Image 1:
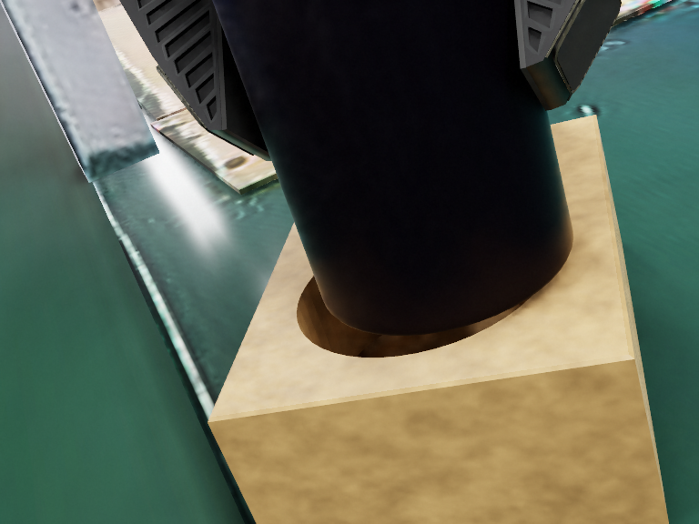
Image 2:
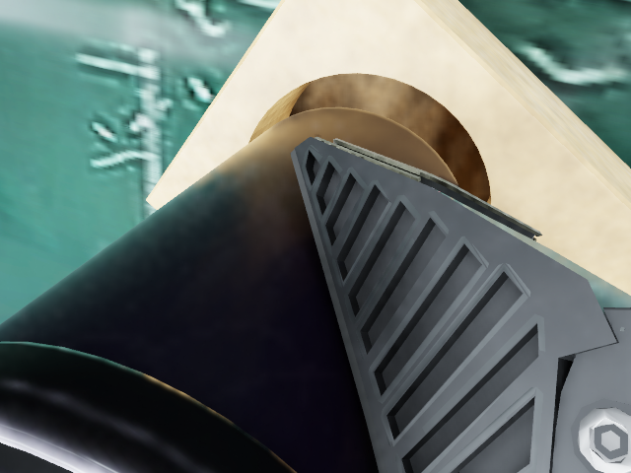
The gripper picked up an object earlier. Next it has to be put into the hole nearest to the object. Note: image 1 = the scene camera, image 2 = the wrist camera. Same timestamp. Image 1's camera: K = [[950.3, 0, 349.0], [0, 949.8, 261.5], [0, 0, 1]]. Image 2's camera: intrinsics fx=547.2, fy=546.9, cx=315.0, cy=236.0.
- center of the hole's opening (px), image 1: [421, 276]
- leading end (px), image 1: [445, 261]
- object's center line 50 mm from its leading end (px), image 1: [387, 64]
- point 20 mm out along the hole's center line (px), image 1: [397, 204]
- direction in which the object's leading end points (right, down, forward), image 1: [0.29, 0.84, 0.45]
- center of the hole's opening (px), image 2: [357, 203]
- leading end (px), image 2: [344, 226]
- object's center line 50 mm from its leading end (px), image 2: [266, 350]
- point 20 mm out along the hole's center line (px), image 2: [334, 239]
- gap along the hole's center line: 2 mm
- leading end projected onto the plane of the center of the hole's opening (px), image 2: [346, 223]
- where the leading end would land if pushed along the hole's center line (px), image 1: [447, 268]
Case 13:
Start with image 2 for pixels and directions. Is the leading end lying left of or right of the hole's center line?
left
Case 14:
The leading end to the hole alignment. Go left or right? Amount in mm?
right, 3 mm
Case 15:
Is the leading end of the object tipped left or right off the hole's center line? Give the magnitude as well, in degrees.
0°
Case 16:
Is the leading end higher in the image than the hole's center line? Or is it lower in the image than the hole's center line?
lower
